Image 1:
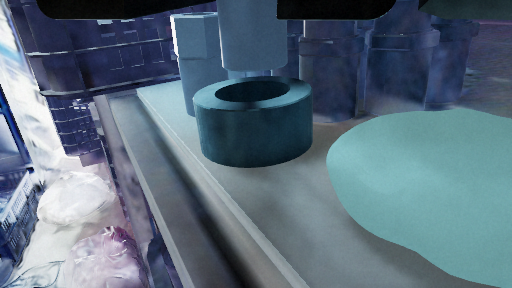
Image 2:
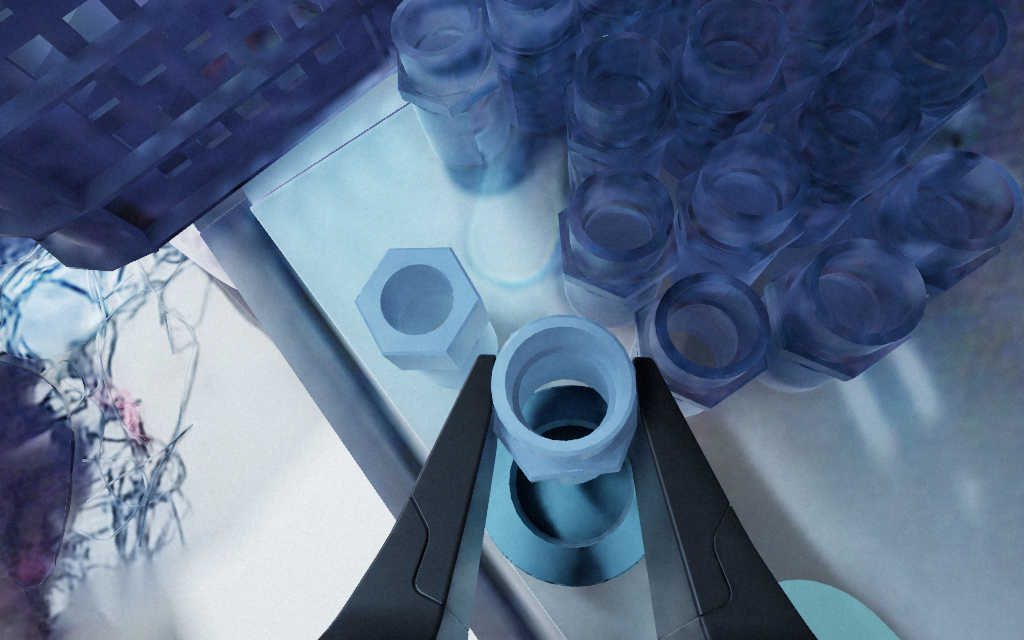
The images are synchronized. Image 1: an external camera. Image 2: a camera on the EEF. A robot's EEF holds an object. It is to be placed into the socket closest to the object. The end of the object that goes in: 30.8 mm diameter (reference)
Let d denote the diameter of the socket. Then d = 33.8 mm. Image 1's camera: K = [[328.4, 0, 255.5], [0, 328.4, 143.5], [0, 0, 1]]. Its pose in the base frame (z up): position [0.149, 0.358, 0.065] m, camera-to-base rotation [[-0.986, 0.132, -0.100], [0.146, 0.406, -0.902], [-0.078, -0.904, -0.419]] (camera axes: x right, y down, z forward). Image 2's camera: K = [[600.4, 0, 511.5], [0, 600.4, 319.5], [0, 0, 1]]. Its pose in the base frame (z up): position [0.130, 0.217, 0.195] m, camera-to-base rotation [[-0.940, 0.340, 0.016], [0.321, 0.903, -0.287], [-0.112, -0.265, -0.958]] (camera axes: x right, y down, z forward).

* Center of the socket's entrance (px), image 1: (252, 90)
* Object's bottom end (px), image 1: (255, 65)
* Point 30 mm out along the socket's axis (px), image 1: (246, 19)
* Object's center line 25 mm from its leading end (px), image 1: (251, 9)
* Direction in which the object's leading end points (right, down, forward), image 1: [0.06, 0.92, 0.39]
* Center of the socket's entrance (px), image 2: (570, 481)
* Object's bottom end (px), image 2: (566, 425)
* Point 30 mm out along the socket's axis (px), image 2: (568, 480)
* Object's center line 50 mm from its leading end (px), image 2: (563, 388)
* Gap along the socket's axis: 7.9 mm
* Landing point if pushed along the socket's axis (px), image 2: (566, 427)
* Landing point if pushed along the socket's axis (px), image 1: (256, 82)

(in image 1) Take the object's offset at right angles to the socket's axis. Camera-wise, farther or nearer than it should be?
Farther

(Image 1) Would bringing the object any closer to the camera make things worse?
No

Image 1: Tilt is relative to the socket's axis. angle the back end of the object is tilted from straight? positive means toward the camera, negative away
-2°

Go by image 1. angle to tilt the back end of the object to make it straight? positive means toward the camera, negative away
+2°

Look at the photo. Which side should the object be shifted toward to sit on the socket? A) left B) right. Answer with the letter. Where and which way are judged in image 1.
A

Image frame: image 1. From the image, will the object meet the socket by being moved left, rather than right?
Yes

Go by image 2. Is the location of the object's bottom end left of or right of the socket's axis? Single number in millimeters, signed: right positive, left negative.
-0.8

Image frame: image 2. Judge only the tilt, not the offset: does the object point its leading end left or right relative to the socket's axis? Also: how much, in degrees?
Left, 1°
